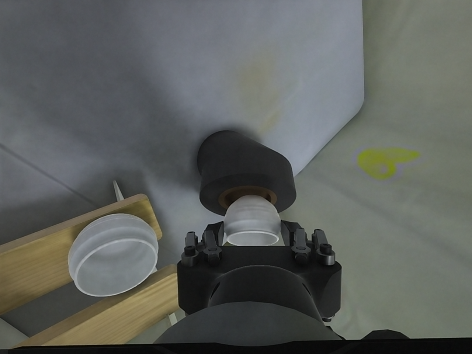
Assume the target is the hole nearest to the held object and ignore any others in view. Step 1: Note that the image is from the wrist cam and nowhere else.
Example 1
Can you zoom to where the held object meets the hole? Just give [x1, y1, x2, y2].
[210, 160, 310, 260]
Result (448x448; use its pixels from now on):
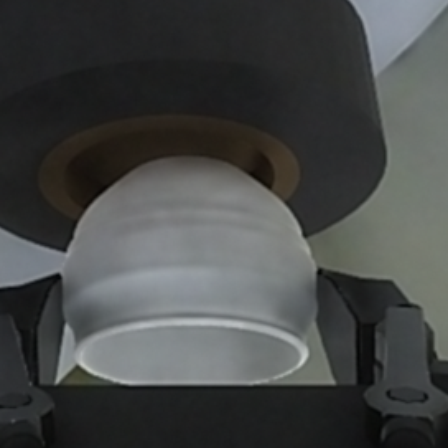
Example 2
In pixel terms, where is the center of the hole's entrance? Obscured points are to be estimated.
(168, 182)
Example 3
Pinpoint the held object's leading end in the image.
(185, 183)
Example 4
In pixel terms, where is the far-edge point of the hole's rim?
(170, 227)
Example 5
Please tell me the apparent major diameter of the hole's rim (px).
212 px
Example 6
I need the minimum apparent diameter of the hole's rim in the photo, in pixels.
98 px
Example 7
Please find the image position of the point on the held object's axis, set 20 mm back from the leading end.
(187, 257)
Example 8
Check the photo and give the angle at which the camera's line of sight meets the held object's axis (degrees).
63.6 degrees
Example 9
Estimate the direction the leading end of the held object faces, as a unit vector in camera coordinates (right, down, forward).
[0.02, -0.84, 0.54]
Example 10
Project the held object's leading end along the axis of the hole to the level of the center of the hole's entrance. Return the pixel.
(184, 169)
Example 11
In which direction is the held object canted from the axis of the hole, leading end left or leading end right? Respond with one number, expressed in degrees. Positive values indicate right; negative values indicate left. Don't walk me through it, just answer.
0.8
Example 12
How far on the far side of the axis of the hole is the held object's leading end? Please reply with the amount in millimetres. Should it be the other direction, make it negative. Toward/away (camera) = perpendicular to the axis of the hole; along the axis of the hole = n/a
-7.0
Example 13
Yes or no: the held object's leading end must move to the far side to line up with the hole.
Yes
